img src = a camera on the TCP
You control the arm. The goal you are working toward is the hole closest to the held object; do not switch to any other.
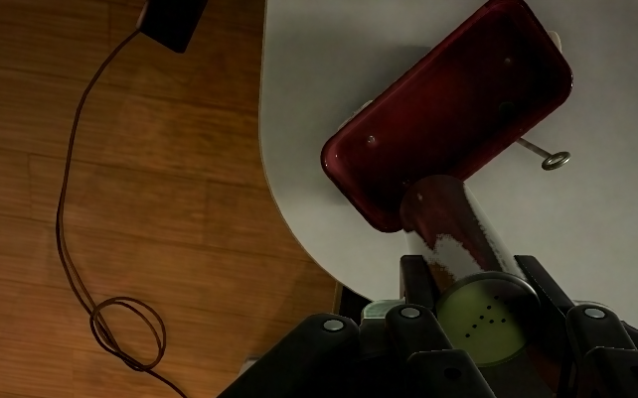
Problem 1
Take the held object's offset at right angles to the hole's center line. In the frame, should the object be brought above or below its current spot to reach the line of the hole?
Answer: Above
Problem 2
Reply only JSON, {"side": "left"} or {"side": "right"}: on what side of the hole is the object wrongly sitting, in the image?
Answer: {"side": "left"}
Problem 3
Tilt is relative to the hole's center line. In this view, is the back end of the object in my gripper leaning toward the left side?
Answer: No
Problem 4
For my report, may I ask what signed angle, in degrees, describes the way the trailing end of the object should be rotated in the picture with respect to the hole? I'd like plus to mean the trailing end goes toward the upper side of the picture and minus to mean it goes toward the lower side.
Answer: +7°
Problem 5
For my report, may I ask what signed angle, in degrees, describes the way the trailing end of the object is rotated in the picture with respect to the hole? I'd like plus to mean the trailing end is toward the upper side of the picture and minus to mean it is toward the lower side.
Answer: -7°
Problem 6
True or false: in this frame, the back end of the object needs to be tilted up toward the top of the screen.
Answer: True
